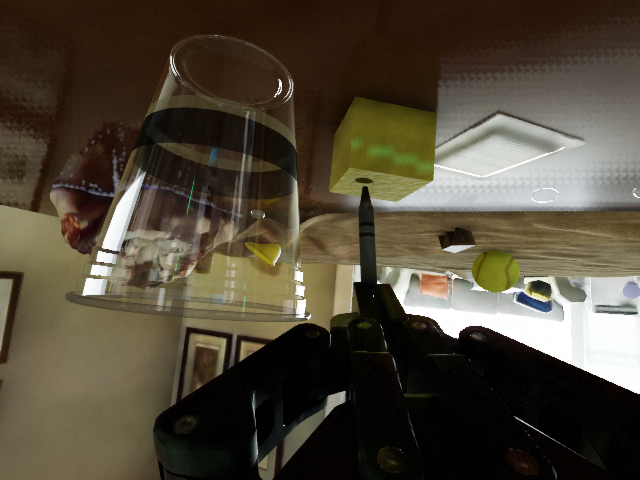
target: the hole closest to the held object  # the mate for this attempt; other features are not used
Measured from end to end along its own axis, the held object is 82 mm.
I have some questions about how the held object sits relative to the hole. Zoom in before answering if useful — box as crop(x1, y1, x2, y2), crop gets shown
crop(310, 150, 410, 250)
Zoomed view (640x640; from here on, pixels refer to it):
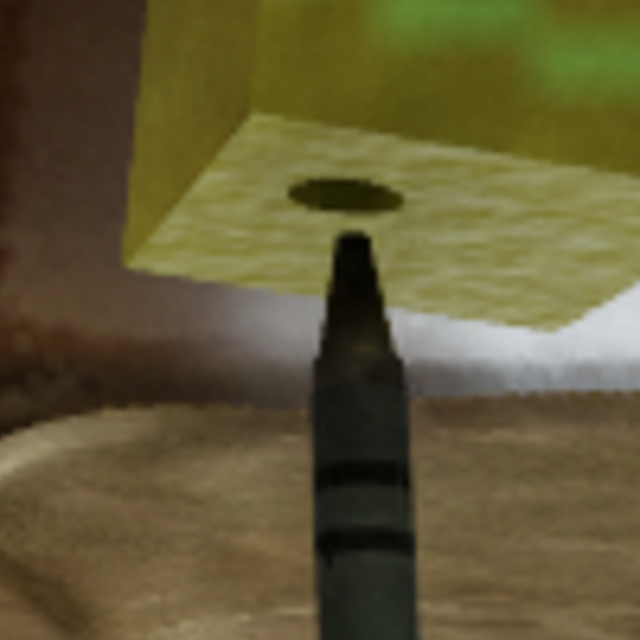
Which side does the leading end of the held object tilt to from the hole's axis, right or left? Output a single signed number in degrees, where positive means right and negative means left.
-6
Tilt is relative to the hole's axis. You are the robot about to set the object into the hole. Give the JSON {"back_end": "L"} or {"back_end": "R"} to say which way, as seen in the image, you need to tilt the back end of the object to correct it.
{"back_end": "L"}
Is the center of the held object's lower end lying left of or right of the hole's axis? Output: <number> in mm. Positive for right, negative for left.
1
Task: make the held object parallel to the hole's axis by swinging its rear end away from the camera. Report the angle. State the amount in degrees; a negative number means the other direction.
8
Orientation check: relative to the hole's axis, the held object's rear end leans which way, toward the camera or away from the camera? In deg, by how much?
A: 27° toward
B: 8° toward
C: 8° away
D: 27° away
B
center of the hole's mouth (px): (346, 197)
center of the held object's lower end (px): (352, 231)
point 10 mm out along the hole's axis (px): (336, 313)
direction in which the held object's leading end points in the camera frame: [0.00, -0.95, 0.30]
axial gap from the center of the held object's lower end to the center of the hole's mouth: 2 mm
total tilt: 10°
